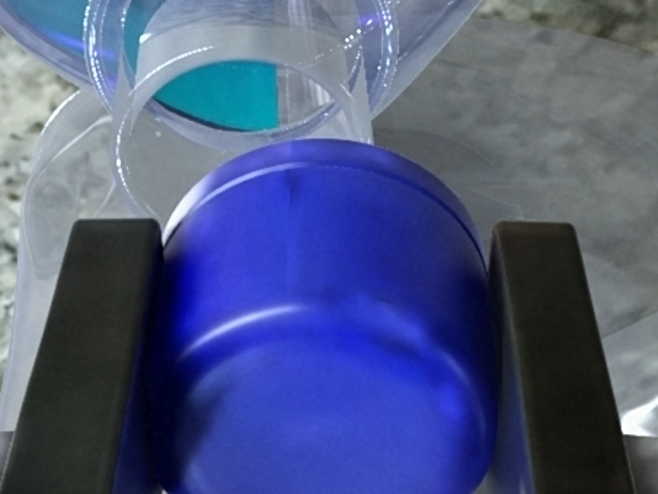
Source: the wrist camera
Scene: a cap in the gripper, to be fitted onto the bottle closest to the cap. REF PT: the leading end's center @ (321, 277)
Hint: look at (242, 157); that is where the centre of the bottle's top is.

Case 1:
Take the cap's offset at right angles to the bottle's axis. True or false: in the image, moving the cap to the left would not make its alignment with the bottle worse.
True
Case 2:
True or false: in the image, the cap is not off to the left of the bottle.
True
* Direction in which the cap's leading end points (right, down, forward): [0.00, -0.59, 0.81]
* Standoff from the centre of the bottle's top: 9.5 mm
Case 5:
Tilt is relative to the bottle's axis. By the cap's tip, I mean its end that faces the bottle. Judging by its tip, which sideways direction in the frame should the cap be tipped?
Left
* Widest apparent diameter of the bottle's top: 266 px
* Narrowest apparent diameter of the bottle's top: 215 px
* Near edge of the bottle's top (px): (236, 41)
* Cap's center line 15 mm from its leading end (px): (320, 382)
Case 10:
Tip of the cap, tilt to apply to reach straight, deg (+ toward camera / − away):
4°
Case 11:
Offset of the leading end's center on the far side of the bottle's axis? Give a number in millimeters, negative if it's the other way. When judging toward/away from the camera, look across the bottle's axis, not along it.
+7.2
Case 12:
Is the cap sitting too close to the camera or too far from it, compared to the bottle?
Too far
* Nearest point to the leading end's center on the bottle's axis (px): (242, 219)
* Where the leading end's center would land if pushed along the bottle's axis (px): (317, 214)
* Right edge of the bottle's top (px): (375, 153)
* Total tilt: 5°
